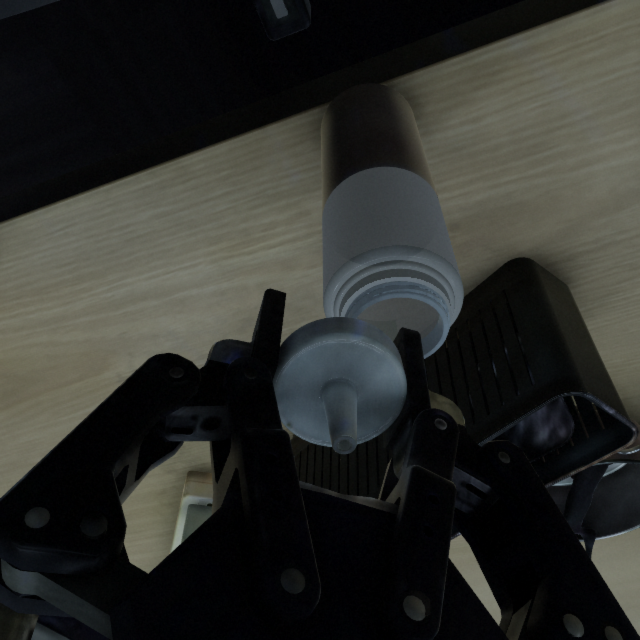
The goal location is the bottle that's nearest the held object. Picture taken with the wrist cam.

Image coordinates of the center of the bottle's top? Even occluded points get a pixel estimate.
[397, 332]
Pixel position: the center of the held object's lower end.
[337, 374]
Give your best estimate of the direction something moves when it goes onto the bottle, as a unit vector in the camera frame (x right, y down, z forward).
[-0.01, -0.69, 0.73]
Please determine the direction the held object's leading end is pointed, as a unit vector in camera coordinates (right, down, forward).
[-0.03, -0.45, 0.89]
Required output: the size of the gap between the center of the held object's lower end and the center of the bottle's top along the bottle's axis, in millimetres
19.2 mm
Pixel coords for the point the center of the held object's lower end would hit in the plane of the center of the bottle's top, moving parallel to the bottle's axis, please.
[335, 330]
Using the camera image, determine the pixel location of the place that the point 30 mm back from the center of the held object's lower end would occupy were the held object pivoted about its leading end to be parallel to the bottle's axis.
[340, 459]
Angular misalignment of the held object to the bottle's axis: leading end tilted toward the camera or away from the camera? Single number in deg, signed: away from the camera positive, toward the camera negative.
16
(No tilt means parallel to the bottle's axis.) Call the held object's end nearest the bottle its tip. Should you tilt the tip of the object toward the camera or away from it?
toward
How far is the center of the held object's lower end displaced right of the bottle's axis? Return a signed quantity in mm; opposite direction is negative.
-20.1
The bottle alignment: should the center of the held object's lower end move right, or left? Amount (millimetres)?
right, 20.1 mm
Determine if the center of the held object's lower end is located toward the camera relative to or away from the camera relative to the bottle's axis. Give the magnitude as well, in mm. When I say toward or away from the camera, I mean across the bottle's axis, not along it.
toward, 3.2 mm
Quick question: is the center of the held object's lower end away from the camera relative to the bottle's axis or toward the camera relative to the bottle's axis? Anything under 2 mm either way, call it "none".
toward
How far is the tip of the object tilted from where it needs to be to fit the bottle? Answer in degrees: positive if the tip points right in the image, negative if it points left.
-3°
